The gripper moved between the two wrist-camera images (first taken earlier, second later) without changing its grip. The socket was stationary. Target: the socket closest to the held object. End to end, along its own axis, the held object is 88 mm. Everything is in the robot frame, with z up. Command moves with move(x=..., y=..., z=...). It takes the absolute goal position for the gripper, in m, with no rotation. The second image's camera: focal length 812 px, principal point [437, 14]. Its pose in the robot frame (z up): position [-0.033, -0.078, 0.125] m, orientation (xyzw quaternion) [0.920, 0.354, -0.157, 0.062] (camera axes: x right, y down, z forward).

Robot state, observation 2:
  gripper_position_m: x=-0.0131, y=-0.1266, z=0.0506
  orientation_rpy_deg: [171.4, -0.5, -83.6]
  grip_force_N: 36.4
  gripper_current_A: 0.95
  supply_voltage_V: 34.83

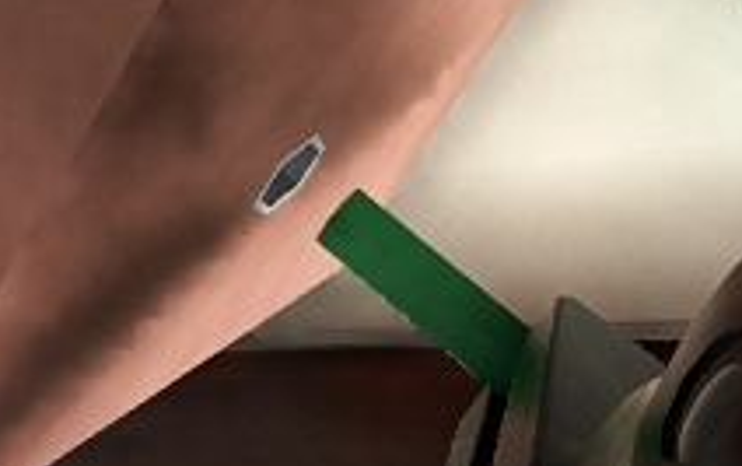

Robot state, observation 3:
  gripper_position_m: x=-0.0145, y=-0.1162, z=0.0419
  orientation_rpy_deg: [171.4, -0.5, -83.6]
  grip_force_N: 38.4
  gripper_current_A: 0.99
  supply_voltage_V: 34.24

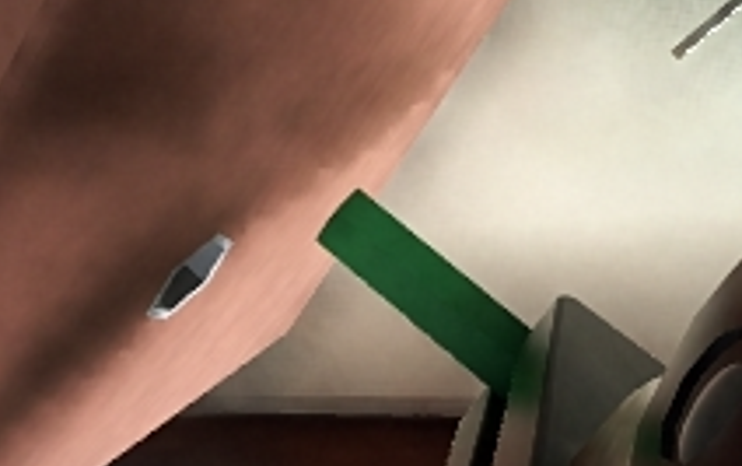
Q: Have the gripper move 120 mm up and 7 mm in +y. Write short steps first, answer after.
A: Now at x=-0.0145, y=-0.1162, z=0.0419
Move by x=0.0000, y=0.0070, z=0.1200
x: -0.0145 + 0.0000 = -0.0145
y: -0.1162 + 0.0070 = -0.1092
z: 0.0419 + 0.1200 = 0.1619
Answer: move(x=-0.0145, y=-0.1092, z=0.1619)
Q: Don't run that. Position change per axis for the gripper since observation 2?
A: x=-0.0014, y=0.0104, z=-0.0087
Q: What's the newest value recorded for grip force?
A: 38.4 N
